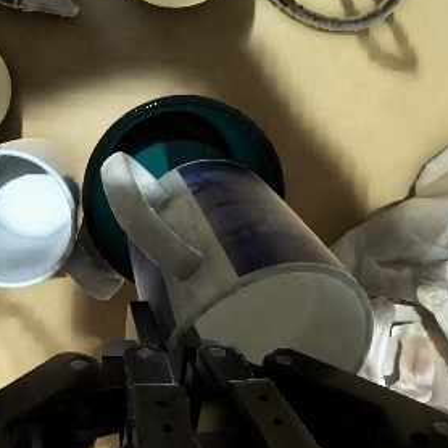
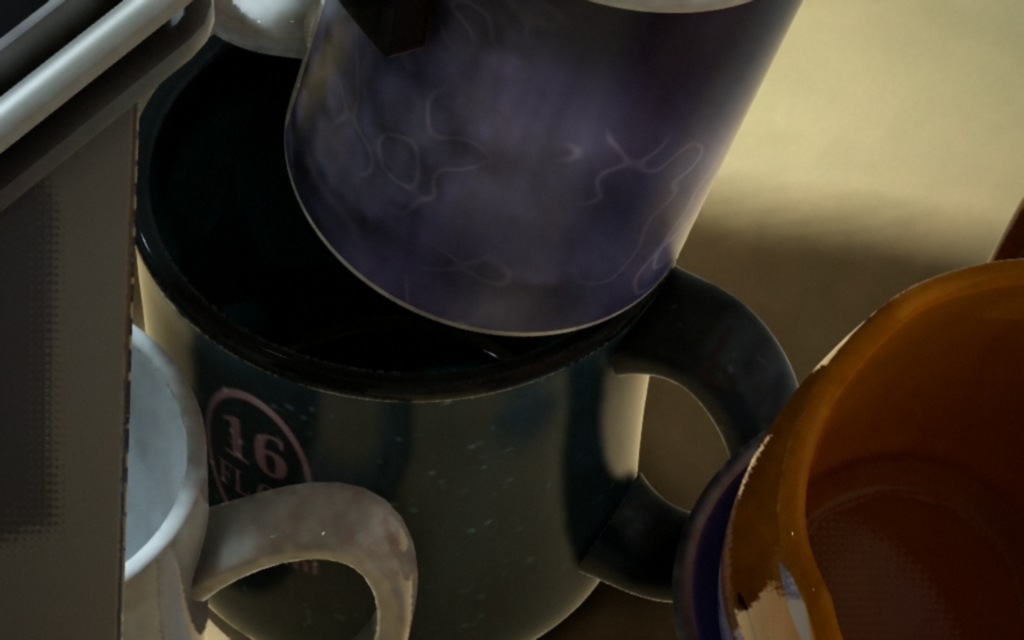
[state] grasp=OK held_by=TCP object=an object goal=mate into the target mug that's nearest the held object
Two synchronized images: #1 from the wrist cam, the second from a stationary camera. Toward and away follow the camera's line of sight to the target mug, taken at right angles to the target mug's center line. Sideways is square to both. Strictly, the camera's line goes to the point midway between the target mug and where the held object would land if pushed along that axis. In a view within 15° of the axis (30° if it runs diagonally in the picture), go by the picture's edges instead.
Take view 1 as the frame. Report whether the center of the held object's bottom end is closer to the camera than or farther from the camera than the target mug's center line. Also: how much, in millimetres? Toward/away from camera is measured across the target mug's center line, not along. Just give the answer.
15.4 mm farther
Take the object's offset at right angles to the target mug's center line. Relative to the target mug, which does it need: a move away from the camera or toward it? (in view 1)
toward
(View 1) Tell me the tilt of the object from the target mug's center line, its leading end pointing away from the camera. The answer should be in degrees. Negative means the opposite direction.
-12
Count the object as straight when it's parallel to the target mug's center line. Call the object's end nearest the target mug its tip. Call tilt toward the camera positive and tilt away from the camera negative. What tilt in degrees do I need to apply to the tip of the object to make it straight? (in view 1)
-12°
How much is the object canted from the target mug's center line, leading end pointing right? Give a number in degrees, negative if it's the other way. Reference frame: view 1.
-1
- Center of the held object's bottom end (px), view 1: [204, 233]
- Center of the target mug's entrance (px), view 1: [186, 201]
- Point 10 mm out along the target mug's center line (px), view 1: [189, 206]
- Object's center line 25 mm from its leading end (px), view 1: [219, 260]
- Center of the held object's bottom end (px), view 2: [488, 165]
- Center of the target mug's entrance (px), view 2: [410, 174]
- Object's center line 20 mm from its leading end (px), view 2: [515, 96]
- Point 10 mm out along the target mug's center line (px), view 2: [412, 136]
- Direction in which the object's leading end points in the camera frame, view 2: [-0.24, 0.57, 0.78]
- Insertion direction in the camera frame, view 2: [-0.05, 0.66, 0.75]
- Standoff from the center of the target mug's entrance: 10.2 mm
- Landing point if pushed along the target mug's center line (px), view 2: [486, 204]
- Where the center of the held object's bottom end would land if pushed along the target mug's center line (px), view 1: [201, 227]
